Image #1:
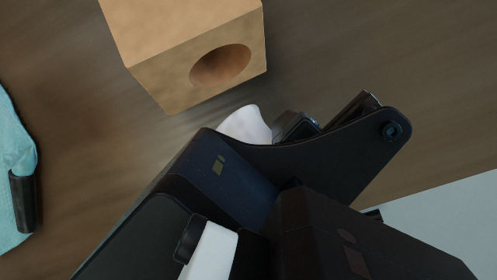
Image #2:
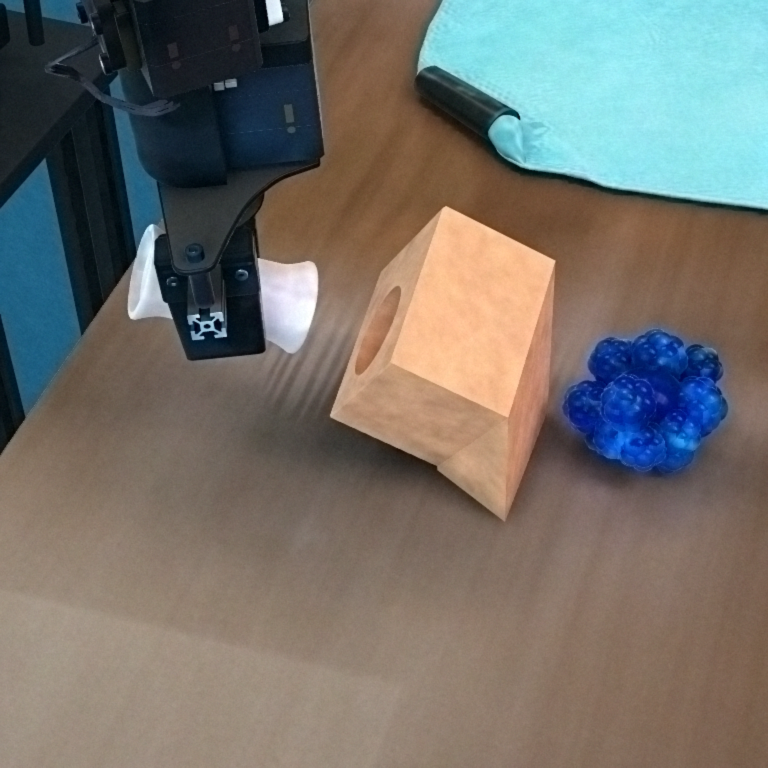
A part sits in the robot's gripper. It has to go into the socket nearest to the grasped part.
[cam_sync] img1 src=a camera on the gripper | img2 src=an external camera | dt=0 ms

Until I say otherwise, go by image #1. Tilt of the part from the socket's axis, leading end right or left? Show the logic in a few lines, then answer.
Leading end at (233, 126)
10 mm back along its center line: (246, 141)
If it were straight, that would be at (242, 144)
The difference has a component of 5.1 px right
At about 2.12 px/mm, that's 5.1 / 2.12 = 2.4 mm
Its rear end leans asin(2.4 / 10) = 14° that way, so its leading end points left
Final answer: Left

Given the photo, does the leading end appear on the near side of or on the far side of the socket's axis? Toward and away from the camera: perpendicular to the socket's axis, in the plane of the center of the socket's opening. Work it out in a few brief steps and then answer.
Image #1: leading end at (233, 126), socket at (220, 67)
Image #2: leading end at (302, 307), socket at (377, 330)
Let g be the gap along the axis, d the offset away from image #1's camera, and s the offset to the right in image #1
s ≈ -6.8 mm
In image #1 it looks 27.2 mm out along the axis: 0.87 g + 0.49 d + 0.01 s = 27.2
In image #2 it looks 3.7 mm across the axis (down is positive): 0.51 d + 0.86 s = 3.7
Solving: g = 20.8 mm, d = 18.7 mm
Final answer: Far side

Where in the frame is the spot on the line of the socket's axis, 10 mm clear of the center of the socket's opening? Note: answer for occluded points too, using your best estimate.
(230, 85)

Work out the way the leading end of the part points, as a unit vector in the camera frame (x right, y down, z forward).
[-0.63, -0.72, 0.28]

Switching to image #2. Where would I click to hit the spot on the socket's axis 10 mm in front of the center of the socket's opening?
(348, 316)

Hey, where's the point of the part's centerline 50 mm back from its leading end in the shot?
(147, 272)

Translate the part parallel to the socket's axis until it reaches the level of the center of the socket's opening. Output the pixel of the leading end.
(361, 335)

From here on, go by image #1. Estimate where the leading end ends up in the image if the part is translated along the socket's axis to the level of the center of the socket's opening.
(216, 90)

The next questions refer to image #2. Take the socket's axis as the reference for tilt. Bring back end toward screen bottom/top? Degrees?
Toward screen top, 12°

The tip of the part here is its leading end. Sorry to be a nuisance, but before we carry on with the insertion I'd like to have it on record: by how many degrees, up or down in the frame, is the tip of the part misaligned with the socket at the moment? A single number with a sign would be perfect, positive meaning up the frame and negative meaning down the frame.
+12°

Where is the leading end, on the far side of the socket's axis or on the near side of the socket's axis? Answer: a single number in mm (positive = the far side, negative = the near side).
+19.6

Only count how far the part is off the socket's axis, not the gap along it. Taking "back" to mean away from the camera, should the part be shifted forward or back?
forward
